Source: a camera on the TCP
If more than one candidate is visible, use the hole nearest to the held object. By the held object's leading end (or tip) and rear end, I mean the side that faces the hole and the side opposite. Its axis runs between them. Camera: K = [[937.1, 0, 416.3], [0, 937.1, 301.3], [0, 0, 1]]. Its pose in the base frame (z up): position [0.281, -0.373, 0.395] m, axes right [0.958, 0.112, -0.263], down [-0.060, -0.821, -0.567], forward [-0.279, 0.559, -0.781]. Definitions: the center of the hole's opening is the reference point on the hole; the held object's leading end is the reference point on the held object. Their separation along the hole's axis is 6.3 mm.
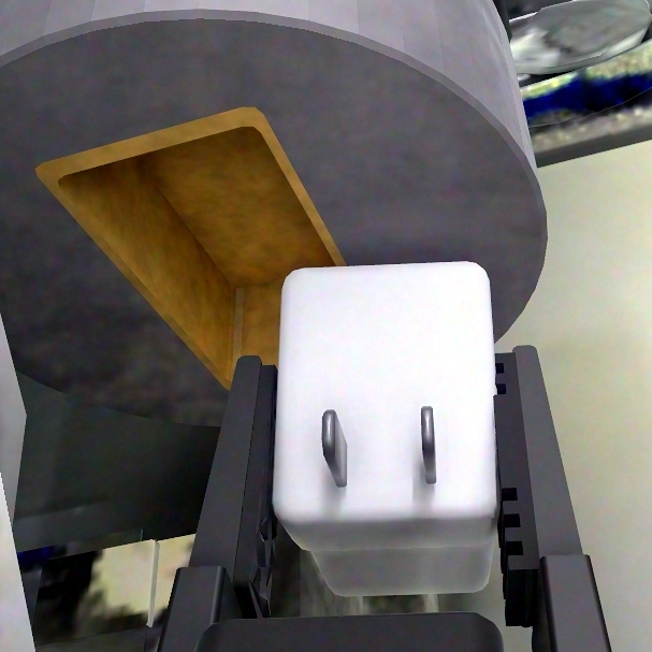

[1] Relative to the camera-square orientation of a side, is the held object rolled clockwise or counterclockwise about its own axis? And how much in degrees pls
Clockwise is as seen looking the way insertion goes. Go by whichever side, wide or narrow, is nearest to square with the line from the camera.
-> Counterclockwise, 3°

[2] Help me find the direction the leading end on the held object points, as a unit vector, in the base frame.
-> [-0.10, 0.98, 0.16]

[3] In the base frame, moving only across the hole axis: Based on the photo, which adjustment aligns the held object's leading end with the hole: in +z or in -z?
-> +z

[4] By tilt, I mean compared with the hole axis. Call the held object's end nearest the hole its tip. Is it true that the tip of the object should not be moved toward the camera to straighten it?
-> Yes

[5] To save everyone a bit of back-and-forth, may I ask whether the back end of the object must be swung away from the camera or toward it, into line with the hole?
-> Toward

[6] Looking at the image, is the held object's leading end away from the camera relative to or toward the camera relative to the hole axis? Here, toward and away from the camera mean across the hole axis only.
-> Away

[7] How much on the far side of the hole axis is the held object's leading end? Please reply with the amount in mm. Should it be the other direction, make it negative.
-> +12.8

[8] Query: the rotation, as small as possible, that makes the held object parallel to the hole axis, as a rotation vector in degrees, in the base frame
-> [-9, -2, 6]

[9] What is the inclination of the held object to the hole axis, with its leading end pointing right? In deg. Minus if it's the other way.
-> +2

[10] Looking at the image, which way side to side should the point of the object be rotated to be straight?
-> Left

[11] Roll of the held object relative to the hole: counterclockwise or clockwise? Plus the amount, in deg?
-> Clockwise, 13°

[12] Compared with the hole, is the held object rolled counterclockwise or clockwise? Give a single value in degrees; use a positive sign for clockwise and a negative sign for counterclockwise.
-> +13

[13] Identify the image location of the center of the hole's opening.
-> (240, 275)

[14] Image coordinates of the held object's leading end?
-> (396, 342)

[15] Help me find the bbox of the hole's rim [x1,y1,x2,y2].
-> [52, 122, 384, 383]

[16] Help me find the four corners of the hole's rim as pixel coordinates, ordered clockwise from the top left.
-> (52, 178), (255, 122), (384, 349), (229, 383)

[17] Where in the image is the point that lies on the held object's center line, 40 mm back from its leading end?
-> (399, 558)

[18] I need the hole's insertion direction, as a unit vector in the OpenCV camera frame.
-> [-0.08, -0.79, 0.60]

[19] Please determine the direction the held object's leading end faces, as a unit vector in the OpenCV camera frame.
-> [-0.02, -0.89, 0.45]

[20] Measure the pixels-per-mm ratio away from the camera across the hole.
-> 3.6

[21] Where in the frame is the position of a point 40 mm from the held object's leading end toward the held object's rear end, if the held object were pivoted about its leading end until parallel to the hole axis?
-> (411, 544)

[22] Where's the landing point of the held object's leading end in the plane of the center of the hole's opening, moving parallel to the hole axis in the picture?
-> (394, 315)

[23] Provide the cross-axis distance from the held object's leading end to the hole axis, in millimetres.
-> 30.9 mm
